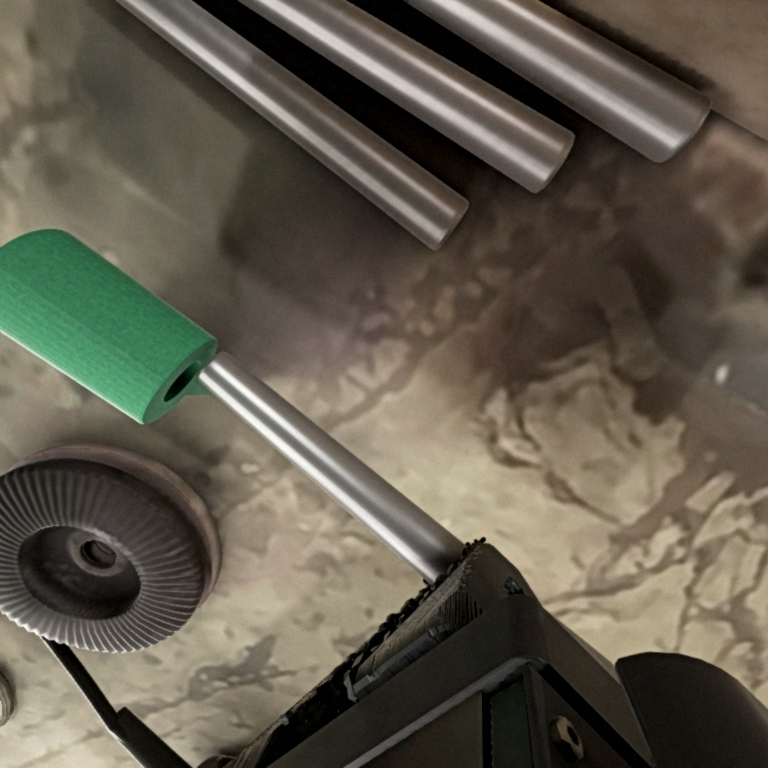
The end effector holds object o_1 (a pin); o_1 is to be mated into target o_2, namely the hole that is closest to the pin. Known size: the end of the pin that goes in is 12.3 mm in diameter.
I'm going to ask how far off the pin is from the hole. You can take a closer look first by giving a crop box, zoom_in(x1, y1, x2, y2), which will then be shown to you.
zoom_in(120, 280, 320, 480)
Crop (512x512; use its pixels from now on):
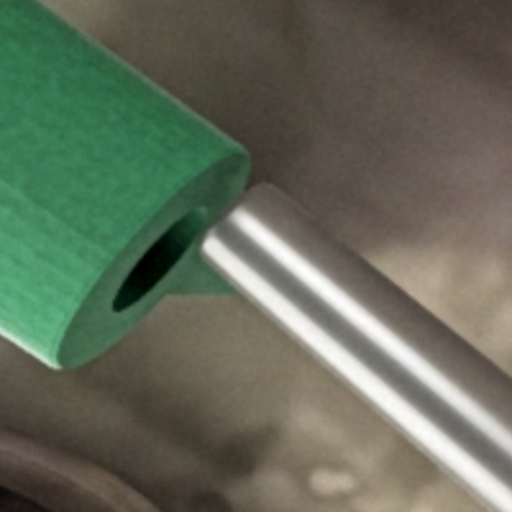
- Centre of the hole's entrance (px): (160, 259)
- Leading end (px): (231, 215)
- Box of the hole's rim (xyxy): [112, 206, 205, 312]
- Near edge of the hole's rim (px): (145, 251)
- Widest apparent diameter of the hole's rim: 137 px
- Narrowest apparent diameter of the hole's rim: 31 px
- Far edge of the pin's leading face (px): (239, 223)
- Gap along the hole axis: 3.3 mm
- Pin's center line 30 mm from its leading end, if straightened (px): (464, 380)
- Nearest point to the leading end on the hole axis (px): (187, 277)
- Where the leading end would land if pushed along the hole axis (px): (204, 196)
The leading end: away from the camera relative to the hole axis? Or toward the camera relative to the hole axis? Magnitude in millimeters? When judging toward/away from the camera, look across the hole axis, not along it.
Toward, 3.5 mm
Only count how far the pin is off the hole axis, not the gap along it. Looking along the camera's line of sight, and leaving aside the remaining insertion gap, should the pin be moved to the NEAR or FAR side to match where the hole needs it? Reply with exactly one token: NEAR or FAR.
FAR
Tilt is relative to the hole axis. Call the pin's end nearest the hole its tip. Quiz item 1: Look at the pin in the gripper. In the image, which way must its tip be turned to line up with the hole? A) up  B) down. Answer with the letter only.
B
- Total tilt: 5°
